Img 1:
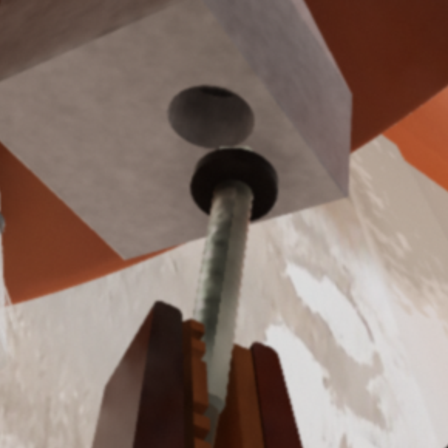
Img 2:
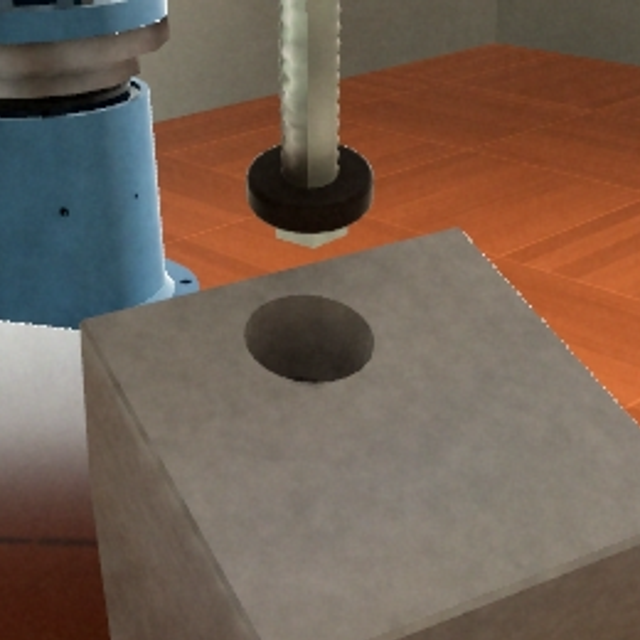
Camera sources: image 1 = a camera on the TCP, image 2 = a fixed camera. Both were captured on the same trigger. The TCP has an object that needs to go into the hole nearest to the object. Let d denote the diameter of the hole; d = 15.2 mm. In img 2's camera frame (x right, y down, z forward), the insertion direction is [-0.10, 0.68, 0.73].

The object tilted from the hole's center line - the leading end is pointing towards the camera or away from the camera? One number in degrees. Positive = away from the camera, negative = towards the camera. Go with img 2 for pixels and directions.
-0.7

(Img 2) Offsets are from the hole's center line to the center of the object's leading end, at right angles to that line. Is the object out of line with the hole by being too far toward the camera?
No

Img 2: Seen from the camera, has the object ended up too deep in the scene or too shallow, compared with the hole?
Too deep

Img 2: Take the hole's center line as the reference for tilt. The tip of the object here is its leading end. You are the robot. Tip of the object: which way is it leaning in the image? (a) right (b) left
a

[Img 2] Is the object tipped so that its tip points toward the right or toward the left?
Its tip points toward the right.
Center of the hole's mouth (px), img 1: (210, 118)
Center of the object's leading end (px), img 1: (237, 164)
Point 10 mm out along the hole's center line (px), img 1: (202, 160)
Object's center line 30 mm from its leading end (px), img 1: (216, 309)
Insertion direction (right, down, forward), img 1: [0.13, -0.74, 0.66]
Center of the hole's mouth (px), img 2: (309, 337)
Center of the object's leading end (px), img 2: (310, 225)
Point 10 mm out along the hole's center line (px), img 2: (317, 269)
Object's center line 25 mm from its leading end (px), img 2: (308, 14)
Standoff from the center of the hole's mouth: 11 mm
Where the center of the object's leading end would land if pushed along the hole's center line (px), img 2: (301, 302)
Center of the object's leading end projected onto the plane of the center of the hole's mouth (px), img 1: (245, 115)
